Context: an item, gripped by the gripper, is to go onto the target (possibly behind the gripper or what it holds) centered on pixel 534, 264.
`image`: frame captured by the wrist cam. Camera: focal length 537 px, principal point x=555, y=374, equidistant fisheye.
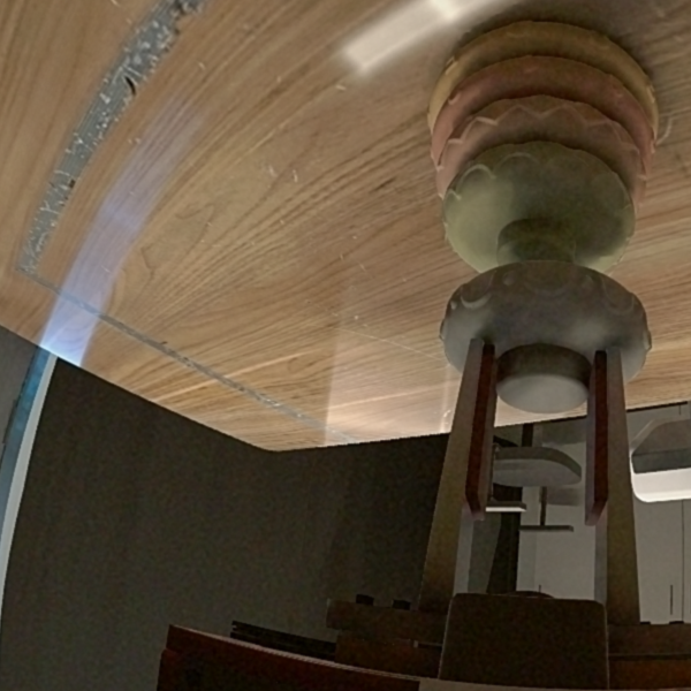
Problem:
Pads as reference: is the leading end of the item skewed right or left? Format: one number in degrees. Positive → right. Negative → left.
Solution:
0

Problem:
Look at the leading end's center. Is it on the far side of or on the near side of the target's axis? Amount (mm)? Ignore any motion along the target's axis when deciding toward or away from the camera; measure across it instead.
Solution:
Near side, 4.8 mm

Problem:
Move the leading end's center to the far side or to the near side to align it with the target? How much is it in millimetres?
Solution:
Far side, 4.8 mm

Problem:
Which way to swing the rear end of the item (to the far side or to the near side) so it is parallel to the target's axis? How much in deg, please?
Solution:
Far side, 4 degrees

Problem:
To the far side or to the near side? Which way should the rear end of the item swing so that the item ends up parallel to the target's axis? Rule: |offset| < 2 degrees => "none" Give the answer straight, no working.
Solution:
Far side

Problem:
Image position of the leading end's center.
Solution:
x=546, y=316

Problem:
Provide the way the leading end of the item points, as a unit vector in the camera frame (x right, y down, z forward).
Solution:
[0.04, -0.88, 0.48]

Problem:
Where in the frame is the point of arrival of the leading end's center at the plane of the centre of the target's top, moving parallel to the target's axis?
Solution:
x=550, y=256

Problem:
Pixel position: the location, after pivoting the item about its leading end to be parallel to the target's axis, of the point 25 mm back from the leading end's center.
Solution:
x=542, y=393
